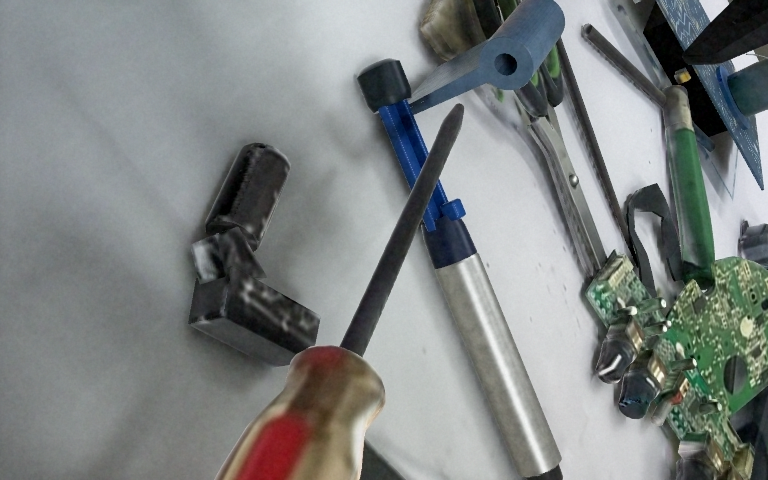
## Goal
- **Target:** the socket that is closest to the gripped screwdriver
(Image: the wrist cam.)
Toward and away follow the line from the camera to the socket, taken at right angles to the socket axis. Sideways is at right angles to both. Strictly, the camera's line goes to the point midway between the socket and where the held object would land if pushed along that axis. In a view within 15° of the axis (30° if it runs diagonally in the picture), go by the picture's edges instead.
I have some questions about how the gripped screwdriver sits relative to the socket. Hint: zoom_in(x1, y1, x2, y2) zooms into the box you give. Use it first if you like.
zoom_in(400, 0, 550, 150)
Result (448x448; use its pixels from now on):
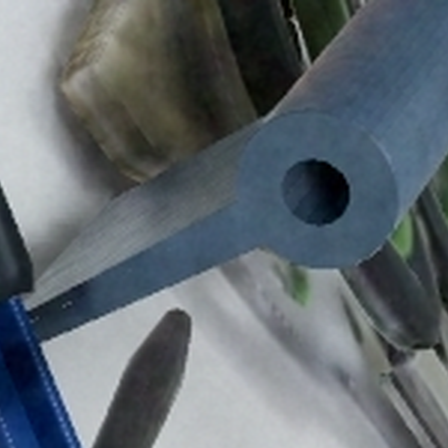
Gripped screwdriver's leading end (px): [178, 320]
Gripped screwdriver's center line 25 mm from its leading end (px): [123, 433]
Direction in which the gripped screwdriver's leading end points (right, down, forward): [0.30, -0.59, 0.75]
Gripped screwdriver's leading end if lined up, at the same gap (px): [255, 270]
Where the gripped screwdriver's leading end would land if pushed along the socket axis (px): [240, 242]
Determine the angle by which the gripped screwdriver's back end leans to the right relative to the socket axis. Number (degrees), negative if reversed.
7
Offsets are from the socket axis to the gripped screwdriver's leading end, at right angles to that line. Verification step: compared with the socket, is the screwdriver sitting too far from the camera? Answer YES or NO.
YES
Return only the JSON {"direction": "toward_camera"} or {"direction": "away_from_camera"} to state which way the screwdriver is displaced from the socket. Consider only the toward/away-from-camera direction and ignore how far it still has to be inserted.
{"direction": "away_from_camera"}
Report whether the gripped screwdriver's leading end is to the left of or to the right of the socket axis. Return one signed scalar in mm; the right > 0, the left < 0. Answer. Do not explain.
-3.3
